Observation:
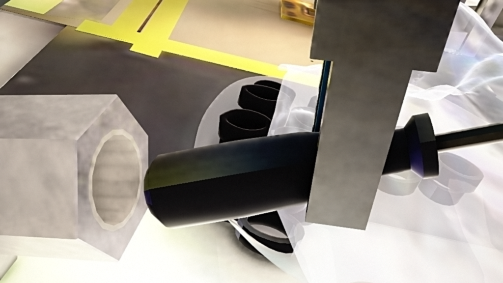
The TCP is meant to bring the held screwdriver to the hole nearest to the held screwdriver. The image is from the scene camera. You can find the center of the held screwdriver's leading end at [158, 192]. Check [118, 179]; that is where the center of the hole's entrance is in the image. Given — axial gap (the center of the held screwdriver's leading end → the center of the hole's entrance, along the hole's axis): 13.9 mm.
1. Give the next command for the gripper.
Swing the held screwdriver's rear end 11 deg toward the bottom of the picture and 7 deg to the far side, pivoting on its leading end. Move the held screwdriver 4.0 mm toward the top of the picture and 2.8 mm to the near side. Then guide it straight in.
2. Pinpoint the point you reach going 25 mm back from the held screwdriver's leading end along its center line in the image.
[225, 180]
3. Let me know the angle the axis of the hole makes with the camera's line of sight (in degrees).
63 deg
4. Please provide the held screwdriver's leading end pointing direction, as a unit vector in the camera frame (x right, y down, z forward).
[-0.94, 0.19, 0.29]
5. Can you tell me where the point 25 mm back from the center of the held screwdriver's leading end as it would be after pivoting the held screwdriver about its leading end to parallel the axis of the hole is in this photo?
[229, 194]
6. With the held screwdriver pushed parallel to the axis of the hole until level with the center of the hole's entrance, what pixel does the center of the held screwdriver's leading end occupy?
[121, 190]
